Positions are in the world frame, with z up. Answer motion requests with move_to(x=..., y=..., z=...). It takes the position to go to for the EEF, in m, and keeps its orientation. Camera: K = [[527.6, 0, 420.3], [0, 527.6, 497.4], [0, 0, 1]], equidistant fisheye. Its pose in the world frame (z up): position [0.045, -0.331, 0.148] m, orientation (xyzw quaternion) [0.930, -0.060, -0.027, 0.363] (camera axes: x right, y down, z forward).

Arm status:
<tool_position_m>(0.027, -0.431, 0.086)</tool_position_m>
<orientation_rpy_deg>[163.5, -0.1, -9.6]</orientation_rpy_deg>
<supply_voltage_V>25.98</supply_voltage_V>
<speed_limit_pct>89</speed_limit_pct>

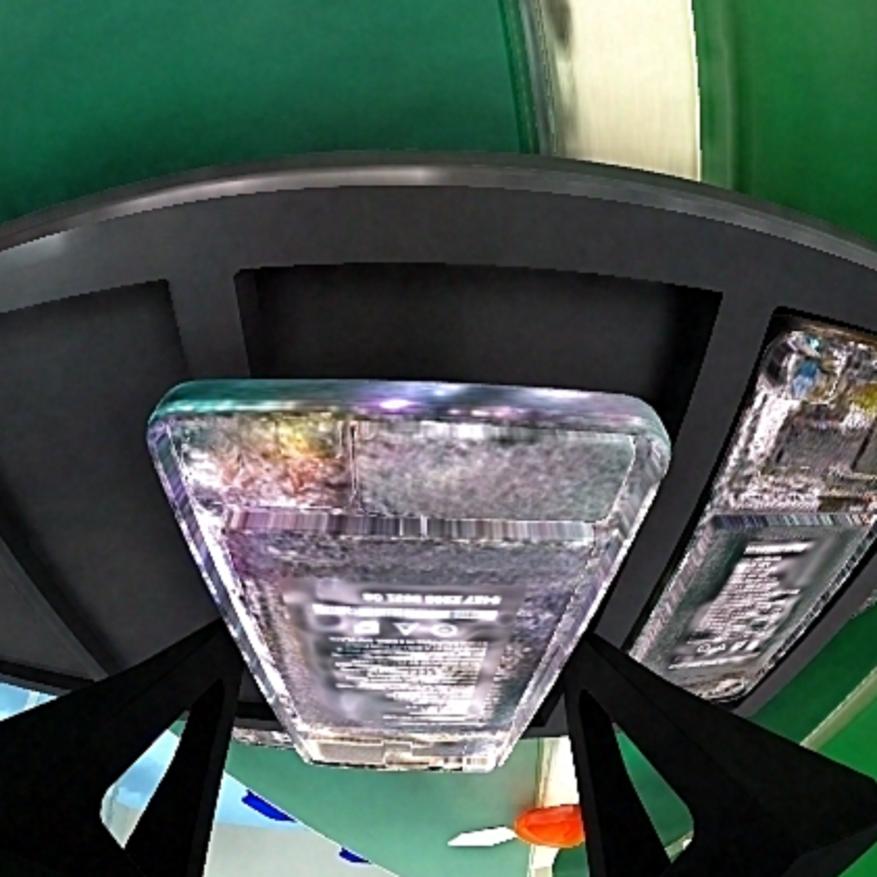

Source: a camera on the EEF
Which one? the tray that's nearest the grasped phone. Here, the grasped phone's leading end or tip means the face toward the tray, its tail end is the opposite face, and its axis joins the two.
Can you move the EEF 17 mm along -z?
move_to(x=0.027, y=-0.431, z=0.069)
